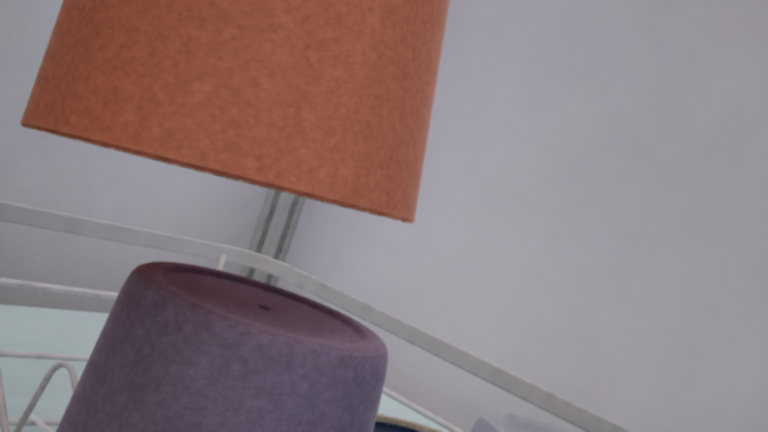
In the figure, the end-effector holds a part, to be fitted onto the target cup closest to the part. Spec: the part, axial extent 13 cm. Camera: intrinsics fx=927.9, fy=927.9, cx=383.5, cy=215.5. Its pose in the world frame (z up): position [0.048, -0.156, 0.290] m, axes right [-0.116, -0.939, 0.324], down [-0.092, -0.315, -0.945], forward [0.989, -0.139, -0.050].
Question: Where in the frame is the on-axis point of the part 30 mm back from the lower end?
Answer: (256, 46)

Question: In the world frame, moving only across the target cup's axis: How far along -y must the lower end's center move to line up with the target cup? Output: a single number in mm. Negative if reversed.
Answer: 18

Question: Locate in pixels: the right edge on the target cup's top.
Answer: (389, 342)

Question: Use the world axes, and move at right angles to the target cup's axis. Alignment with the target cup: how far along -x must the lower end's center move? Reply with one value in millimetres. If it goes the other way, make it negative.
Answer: 1

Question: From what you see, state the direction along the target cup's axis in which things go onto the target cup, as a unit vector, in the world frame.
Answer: [0.00, 0.00, -1.00]

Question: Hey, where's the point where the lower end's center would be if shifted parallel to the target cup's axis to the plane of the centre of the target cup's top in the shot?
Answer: (190, 278)

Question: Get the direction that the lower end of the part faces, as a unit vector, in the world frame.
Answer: [-0.07, -0.08, -0.99]

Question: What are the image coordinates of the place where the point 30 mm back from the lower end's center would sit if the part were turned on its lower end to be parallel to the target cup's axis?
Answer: (266, 48)

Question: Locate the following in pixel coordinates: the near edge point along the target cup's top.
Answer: (262, 331)

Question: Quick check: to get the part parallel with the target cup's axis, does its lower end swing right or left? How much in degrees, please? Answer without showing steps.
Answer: Left, 5°

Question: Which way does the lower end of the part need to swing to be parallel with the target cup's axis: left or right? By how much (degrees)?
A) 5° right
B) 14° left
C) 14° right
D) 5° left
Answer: D

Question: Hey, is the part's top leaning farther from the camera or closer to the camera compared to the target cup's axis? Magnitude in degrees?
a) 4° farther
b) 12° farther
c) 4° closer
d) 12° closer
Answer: a

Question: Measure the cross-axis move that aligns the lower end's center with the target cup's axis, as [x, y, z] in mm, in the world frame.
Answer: [-1.4, -17.6, 0.0]

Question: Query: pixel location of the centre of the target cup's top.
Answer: (265, 303)

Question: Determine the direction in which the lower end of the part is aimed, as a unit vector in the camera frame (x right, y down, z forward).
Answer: [-0.24, 0.97, 0.00]

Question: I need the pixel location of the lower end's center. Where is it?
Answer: (223, 177)

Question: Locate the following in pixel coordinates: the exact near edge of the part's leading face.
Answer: (212, 173)
